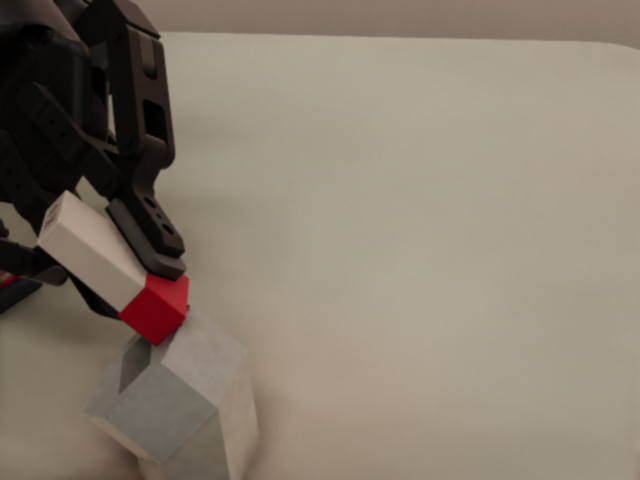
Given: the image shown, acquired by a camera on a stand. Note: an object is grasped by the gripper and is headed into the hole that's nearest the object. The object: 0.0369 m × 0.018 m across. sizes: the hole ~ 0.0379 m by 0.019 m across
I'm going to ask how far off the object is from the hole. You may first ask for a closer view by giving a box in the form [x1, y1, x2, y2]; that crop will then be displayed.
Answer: [80, 200, 330, 450]
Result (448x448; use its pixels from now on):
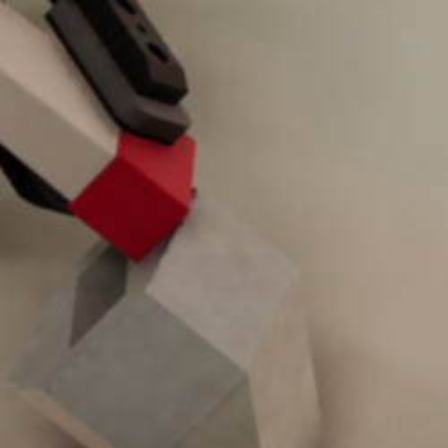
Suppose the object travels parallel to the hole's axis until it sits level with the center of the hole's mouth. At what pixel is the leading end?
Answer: (172, 206)
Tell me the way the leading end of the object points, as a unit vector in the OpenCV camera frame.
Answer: [0.74, 0.61, 0.29]
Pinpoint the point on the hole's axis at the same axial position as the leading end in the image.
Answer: (95, 281)
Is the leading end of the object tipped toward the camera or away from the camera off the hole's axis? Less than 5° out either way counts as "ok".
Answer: ok
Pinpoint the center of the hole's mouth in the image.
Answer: (100, 285)
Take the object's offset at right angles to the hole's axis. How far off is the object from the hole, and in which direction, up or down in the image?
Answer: 24.1 mm up
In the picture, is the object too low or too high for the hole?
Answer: It's too high in the picture.
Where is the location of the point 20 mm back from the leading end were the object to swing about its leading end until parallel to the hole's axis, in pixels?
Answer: (101, 147)
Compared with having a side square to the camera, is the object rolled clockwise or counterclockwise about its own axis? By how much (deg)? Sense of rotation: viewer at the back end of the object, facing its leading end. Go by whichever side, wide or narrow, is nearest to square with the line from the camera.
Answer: 22° clockwise
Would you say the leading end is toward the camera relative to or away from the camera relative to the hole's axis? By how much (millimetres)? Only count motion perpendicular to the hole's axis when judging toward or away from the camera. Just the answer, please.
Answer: 5.2 mm toward
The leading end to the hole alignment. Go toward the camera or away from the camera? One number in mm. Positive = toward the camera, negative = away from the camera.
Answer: -5.2
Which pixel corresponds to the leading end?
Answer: (168, 202)
